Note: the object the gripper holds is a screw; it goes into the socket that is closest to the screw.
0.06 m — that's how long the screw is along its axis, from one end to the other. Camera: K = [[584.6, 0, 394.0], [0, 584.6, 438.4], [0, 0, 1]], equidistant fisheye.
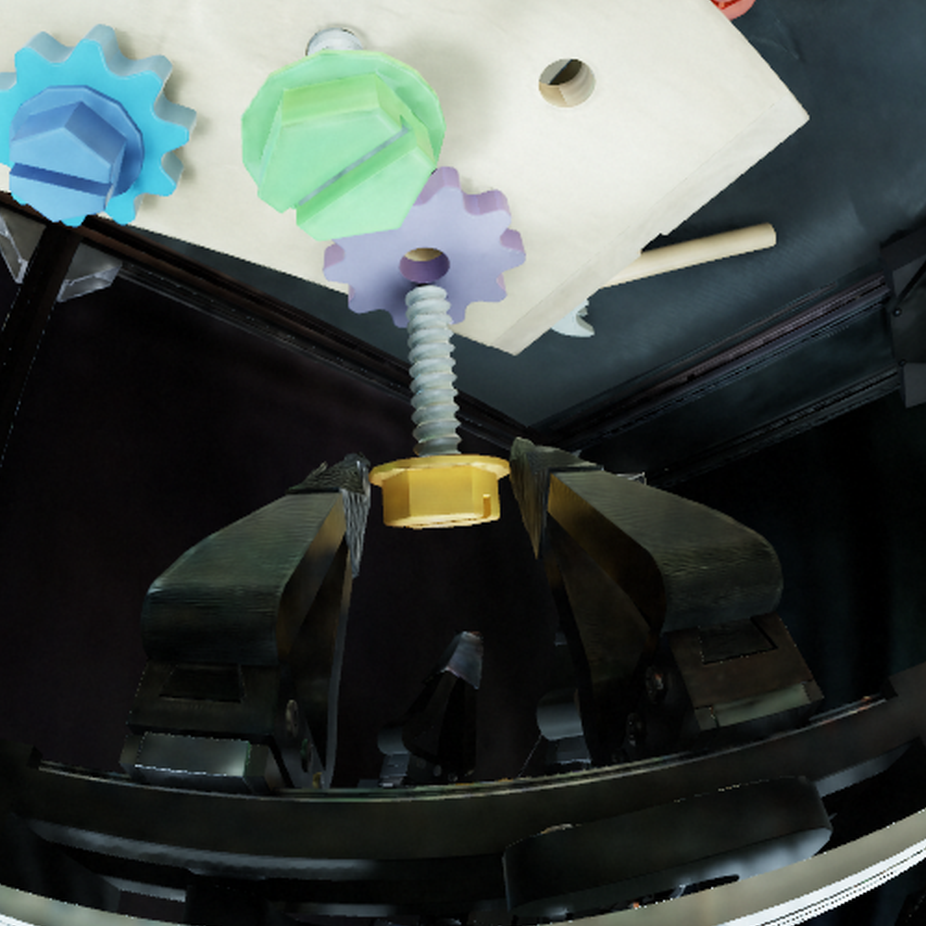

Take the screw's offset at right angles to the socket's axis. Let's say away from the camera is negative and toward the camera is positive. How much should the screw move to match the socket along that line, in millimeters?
+4.4 mm
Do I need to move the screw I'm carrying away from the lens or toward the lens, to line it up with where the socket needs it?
I need to move it toward the lens.
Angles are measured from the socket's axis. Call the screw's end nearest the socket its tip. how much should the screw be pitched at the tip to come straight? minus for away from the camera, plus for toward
-14°
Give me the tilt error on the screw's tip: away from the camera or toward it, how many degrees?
Toward the camera, 14°
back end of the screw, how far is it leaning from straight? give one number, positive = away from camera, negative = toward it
+14°
